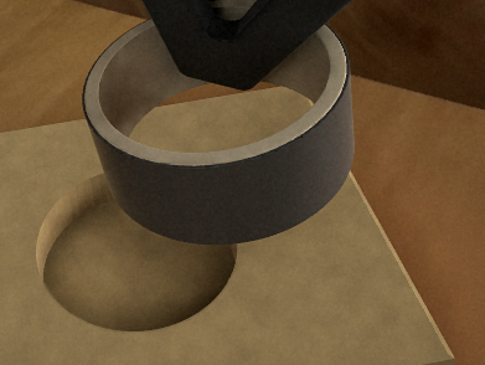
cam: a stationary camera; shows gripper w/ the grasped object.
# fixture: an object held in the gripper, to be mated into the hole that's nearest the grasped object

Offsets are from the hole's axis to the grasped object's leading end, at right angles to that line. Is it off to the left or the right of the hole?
right
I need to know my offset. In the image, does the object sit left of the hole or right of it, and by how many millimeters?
Right of it, 18.9 mm
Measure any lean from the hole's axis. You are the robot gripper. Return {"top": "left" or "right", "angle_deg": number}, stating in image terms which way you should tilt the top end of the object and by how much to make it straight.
{"top": "right", "angle_deg": 8}
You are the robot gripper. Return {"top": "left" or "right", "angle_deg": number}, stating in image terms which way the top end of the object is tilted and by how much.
{"top": "left", "angle_deg": 8}
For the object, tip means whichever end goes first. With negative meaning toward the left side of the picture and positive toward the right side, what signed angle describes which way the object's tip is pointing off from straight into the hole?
+8°
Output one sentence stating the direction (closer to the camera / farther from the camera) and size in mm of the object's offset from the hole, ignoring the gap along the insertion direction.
The object is 9.5 mm closer to the camera.
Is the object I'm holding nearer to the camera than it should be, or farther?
It's nearer than it should be.
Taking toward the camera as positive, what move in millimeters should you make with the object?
-9.5 mm
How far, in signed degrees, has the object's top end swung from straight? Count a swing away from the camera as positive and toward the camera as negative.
+2°
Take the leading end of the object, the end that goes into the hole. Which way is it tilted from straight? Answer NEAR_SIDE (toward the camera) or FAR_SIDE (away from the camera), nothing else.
NEAR_SIDE
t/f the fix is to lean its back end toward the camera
true
